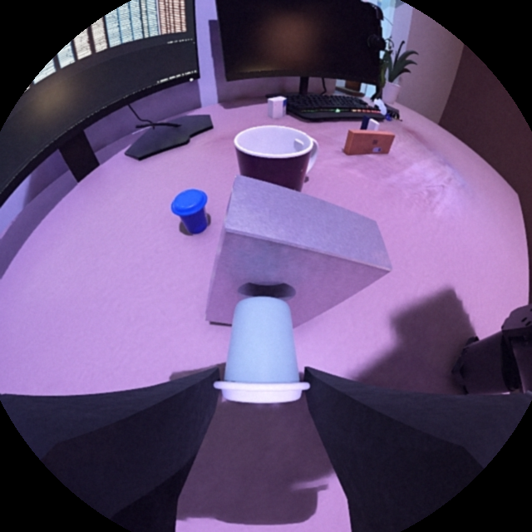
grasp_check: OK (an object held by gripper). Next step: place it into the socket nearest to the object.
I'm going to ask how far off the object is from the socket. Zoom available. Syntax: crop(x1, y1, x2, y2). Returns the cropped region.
crop(180, 240, 370, 430)
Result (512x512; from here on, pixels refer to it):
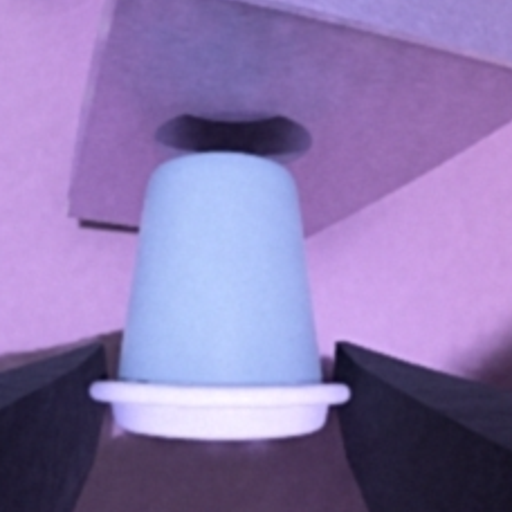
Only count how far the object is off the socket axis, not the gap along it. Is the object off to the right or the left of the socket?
It's off to the left.
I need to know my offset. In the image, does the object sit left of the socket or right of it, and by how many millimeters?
Left of it, 1.7 mm
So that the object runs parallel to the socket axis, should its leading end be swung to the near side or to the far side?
near side
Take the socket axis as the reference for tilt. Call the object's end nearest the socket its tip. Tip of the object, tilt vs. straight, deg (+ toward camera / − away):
-2°
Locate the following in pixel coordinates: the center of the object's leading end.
[221, 178]
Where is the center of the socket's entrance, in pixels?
[232, 144]
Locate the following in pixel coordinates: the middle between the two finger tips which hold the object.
[219, 361]
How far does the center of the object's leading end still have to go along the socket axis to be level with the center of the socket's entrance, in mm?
6.3 mm
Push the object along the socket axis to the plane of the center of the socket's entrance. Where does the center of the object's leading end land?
[222, 144]
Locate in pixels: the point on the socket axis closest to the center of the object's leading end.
[232, 178]
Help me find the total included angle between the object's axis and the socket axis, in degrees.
2°
